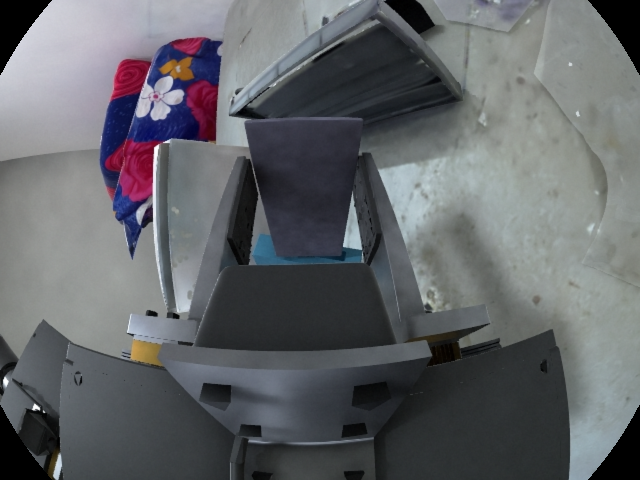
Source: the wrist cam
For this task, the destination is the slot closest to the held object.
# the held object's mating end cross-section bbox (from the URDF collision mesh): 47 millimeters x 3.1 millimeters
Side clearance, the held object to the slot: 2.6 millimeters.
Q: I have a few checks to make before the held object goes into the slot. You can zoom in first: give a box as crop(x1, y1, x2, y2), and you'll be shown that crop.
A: crop(200, 50, 460, 310)
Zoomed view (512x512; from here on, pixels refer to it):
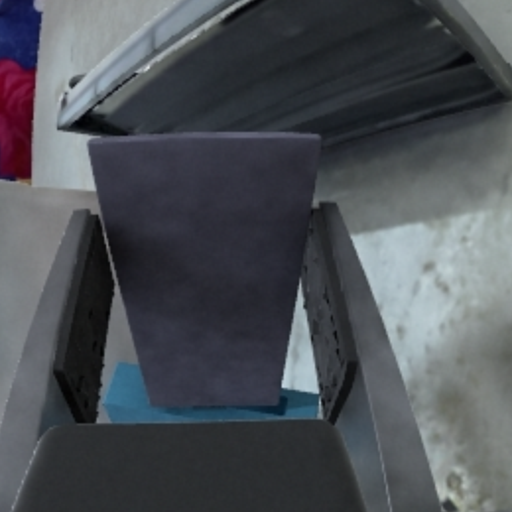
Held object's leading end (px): (214, 404)
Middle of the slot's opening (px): (218, 395)
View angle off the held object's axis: 29 deg
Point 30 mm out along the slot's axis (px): (216, 349)
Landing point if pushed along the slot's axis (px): (214, 408)

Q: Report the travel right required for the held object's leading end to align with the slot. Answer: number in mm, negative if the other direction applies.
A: 1.7

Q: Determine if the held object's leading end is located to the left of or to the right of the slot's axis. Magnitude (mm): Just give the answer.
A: Left, 1.7 mm

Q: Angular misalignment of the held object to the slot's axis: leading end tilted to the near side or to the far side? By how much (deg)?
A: 0 deg

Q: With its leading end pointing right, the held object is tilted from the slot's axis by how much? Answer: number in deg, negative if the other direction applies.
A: 0

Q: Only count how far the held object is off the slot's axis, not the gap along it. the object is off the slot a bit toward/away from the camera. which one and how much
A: toward, 5.2 mm

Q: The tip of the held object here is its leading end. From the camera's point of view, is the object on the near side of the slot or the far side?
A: The near side.

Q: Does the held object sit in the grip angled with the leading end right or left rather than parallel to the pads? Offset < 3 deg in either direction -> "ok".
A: ok

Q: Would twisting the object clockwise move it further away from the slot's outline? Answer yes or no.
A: No

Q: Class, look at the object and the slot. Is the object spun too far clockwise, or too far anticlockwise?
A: anticlockwise

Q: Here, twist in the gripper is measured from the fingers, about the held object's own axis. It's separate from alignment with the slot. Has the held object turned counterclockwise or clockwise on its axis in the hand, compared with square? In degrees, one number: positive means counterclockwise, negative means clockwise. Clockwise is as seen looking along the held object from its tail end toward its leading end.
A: -1
